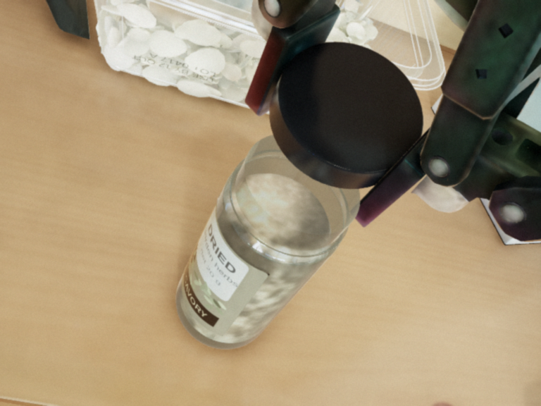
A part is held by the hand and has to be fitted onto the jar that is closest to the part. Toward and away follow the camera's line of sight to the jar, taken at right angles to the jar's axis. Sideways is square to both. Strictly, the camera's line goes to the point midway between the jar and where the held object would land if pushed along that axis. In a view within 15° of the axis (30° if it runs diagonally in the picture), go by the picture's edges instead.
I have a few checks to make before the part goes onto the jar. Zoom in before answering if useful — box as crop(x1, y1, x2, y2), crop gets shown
crop(210, 0, 530, 320)
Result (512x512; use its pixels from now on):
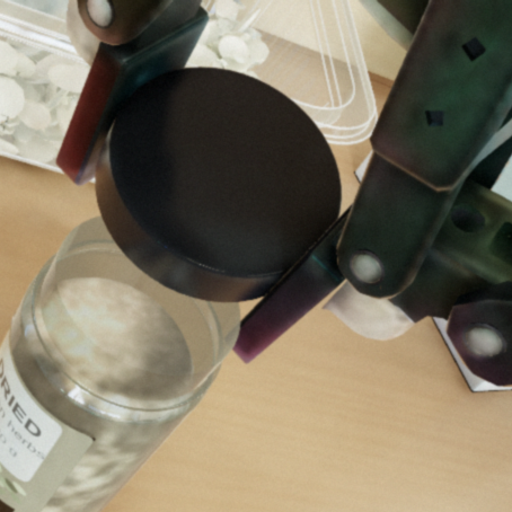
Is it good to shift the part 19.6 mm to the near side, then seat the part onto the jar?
Not yet. Tilt the part's rear end 15° to the far side, pivoting on its lower end. Then make that move, and guide it straight on.
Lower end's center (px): (208,196)
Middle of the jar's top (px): (150,289)
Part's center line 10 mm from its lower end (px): (228,167)
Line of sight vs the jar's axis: 45°
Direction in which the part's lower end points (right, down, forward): [-0.23, 0.38, 0.90]
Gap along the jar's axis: 8.8 mm
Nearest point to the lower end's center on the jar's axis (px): (171,258)
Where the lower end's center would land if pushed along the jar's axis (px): (188,227)
